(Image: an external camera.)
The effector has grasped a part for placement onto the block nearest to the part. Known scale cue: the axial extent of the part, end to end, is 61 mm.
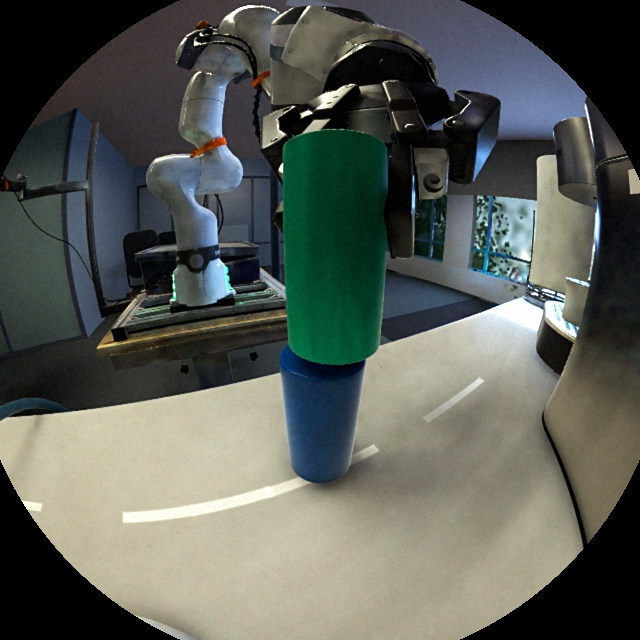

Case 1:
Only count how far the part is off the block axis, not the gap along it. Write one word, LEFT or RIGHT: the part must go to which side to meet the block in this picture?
LEFT
